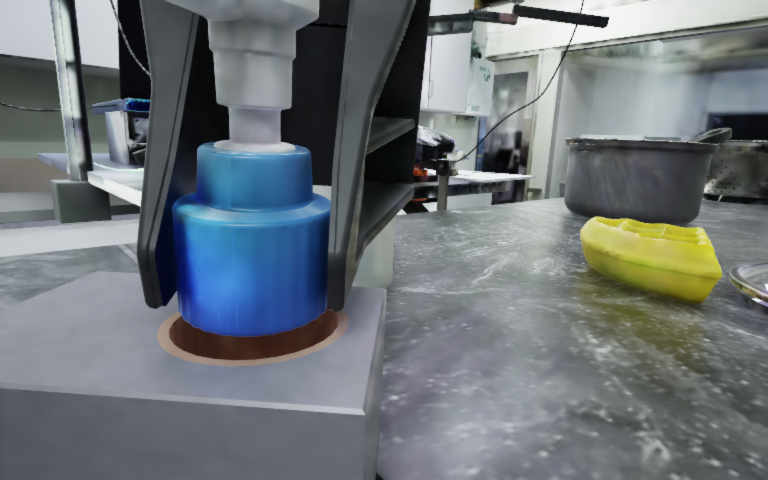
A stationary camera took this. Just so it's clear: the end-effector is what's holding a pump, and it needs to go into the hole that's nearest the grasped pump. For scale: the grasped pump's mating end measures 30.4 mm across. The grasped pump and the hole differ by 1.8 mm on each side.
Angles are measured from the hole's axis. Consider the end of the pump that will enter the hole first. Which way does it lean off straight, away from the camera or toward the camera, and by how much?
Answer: Away from the camera, 6°
